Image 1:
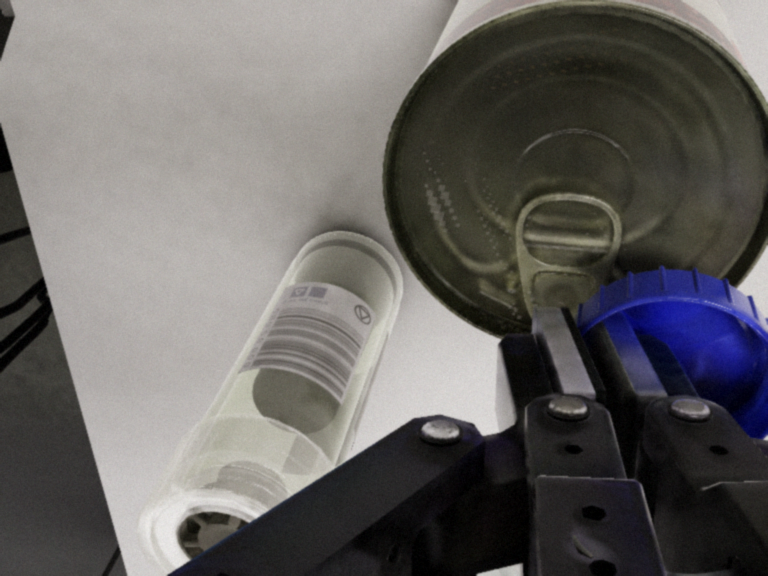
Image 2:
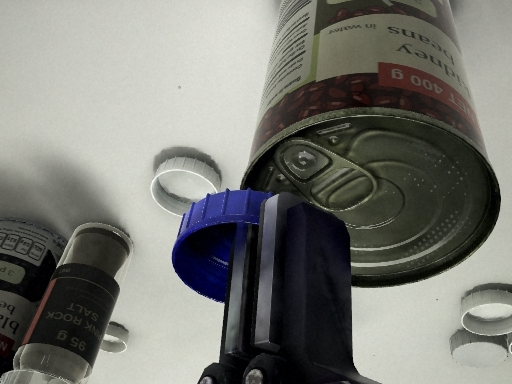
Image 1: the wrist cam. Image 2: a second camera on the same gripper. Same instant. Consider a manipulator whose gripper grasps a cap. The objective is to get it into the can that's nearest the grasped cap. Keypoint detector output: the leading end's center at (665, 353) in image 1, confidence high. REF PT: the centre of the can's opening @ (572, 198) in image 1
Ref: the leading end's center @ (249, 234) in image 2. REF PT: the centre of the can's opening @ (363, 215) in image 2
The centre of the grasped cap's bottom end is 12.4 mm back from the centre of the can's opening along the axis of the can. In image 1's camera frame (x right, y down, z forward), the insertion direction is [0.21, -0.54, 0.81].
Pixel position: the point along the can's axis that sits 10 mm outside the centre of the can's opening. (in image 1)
(570, 223)
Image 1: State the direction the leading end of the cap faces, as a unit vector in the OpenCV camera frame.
[0.22, -0.51, 0.83]
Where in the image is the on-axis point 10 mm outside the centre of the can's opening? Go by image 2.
(364, 241)
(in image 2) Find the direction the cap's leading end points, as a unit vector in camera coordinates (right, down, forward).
[0.09, -0.73, 0.68]
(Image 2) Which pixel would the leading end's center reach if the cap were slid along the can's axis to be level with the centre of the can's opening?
(254, 202)
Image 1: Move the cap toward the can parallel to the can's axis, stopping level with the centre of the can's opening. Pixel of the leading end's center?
(661, 316)
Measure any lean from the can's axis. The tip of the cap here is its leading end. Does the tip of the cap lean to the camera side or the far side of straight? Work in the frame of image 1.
It leans to the far side, by 2.2°.
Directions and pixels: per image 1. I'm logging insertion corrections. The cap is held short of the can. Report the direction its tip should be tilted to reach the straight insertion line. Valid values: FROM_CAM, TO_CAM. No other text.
TO_CAM
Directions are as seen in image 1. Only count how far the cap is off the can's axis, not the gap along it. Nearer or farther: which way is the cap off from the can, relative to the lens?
Farther
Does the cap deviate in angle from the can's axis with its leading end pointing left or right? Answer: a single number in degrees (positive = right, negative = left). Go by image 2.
-2.0
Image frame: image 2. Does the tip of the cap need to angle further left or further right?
Further right
